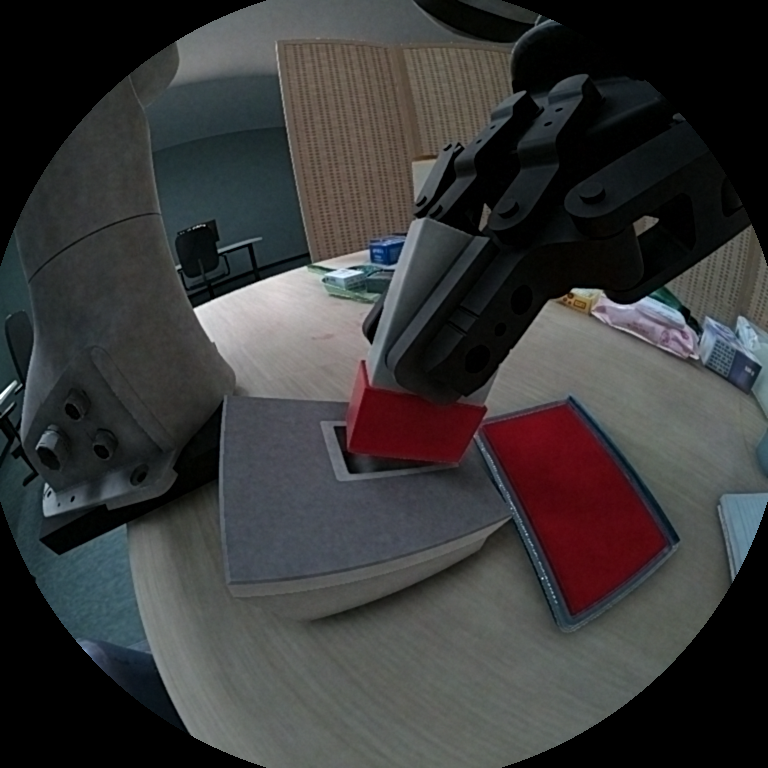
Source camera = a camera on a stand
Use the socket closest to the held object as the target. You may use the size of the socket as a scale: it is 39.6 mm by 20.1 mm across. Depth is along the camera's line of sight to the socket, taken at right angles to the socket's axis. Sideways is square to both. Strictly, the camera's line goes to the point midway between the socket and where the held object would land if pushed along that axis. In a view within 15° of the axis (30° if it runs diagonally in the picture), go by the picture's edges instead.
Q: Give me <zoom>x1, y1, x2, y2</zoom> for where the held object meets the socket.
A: <zoom>310, 330, 550, 570</zoom>
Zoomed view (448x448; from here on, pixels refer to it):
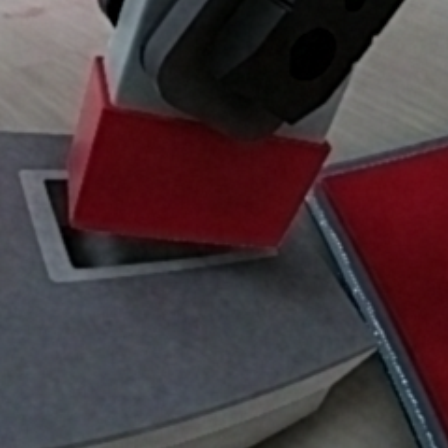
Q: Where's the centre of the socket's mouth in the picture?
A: [156, 217]
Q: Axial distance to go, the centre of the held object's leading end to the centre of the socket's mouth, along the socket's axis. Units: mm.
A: 5.1 mm
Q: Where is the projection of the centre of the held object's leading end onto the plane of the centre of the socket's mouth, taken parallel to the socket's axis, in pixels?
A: [161, 225]
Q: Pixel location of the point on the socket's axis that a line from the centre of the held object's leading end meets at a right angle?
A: [166, 198]
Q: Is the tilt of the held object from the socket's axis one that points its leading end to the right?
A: Yes
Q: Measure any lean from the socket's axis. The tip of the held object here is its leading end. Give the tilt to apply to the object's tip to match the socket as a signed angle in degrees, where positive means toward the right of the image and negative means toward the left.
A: -7°
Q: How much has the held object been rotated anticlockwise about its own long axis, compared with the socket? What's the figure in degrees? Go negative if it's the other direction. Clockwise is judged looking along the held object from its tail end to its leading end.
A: -16
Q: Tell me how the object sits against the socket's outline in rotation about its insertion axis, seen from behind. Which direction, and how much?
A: Clockwise, 16 degrees
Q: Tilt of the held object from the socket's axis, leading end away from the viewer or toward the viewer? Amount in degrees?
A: Toward, 4°
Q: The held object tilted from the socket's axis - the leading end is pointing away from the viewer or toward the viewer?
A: Toward
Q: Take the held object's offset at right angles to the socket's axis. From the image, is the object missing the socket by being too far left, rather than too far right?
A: No
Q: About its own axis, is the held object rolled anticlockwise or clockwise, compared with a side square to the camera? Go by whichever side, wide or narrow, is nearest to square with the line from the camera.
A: Anticlockwise
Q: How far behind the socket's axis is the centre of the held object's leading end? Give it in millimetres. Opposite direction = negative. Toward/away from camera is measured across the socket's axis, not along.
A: -1.2
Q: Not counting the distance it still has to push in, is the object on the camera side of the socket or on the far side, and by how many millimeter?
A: On the camera side, 1.2 mm.
